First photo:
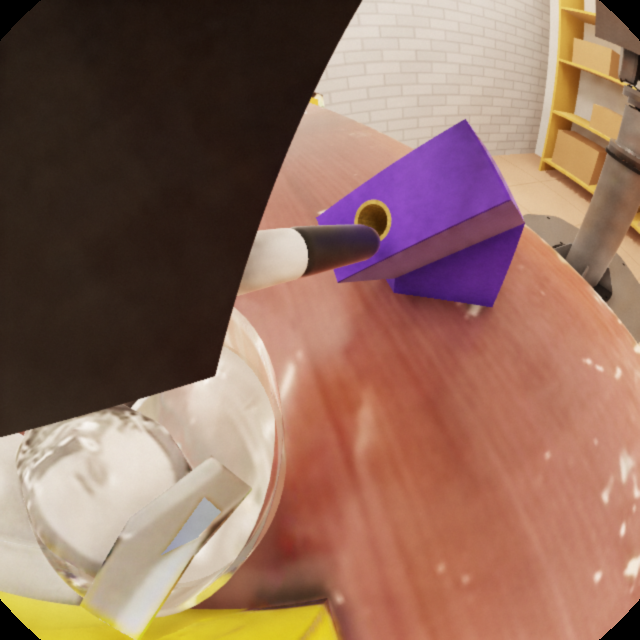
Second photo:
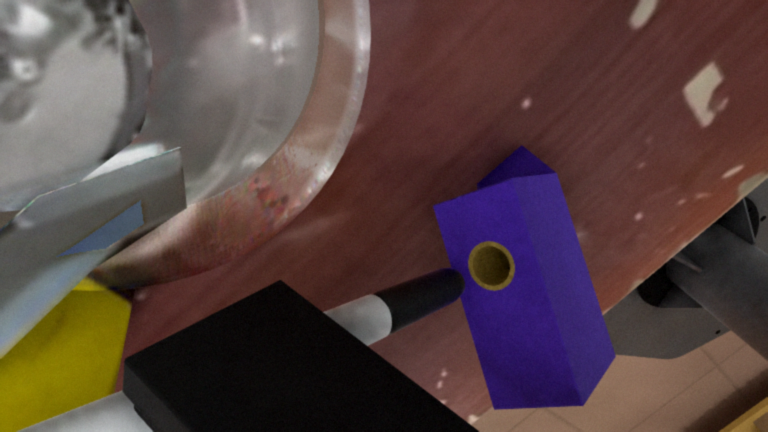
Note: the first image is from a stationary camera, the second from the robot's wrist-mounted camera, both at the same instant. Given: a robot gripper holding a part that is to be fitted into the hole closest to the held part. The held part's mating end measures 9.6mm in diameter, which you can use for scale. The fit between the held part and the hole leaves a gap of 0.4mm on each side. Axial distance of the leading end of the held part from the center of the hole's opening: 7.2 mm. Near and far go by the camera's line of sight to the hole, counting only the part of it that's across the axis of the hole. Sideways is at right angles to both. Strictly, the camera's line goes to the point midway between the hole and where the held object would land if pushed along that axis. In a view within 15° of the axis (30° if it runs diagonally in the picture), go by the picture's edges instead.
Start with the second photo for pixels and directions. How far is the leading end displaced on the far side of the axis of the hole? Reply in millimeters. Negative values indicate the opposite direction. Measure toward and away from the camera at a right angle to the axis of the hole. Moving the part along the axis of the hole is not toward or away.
+8

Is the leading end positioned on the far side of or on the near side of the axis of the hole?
far side
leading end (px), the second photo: [454, 281]
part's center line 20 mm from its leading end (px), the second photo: [403, 304]
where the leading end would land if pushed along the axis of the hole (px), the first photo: [383, 243]

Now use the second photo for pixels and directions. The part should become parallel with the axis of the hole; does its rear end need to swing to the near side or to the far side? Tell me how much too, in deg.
9 degrees to the near side

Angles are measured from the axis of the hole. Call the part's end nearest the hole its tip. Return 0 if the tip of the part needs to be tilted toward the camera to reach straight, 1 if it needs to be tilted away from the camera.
1
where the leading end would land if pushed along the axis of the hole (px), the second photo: [467, 275]
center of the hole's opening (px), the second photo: [490, 265]
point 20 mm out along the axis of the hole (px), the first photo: [323, 213]
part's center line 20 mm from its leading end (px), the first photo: [320, 248]
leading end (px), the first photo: [369, 241]

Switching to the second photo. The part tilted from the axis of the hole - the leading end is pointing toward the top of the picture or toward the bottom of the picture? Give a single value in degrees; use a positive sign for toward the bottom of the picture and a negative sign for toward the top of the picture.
0

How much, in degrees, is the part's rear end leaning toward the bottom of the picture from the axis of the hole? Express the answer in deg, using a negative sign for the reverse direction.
0
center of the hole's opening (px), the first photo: [372, 221]
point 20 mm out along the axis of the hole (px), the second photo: [454, 282]

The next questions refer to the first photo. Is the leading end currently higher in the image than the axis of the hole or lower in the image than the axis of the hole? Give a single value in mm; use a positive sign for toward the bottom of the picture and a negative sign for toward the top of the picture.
+6

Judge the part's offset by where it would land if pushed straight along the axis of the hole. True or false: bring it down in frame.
False
